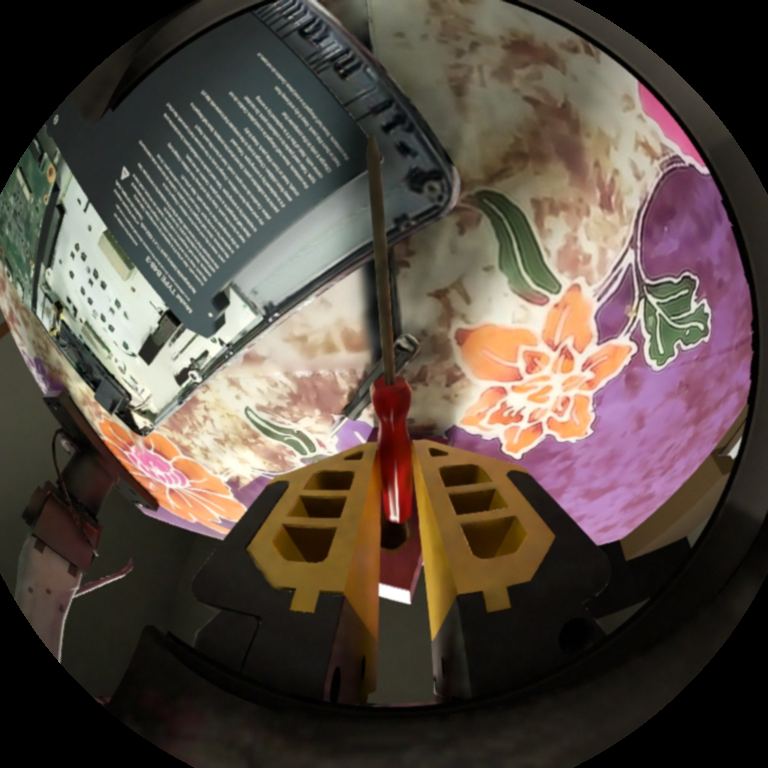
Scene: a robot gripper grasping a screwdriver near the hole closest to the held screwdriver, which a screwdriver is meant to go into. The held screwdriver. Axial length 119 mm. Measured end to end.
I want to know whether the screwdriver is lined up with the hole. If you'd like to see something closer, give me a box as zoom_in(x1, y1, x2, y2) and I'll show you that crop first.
zoom_in(320, 420, 470, 570)
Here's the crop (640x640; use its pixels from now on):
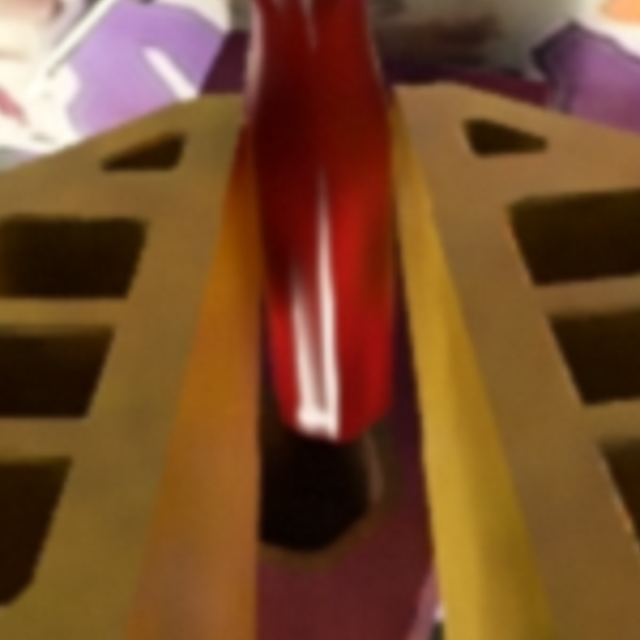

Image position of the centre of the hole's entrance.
[297, 473]

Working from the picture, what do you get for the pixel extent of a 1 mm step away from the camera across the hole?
9.4

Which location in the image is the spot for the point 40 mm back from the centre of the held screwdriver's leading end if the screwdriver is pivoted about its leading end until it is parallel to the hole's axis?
[305, 141]

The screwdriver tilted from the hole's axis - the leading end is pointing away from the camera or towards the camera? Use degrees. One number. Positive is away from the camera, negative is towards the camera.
-9

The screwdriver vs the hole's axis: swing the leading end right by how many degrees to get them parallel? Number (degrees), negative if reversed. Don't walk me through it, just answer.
2

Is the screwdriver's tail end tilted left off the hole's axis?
No

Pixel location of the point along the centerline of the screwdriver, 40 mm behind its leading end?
[313, 72]

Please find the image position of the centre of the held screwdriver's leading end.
[335, 410]

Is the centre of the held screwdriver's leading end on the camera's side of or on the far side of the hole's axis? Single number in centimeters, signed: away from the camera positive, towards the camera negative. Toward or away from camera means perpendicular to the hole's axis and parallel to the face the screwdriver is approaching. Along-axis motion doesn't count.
0.21

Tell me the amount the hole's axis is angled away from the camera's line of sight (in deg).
23 deg

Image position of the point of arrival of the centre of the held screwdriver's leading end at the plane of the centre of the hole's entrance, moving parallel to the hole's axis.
[339, 447]
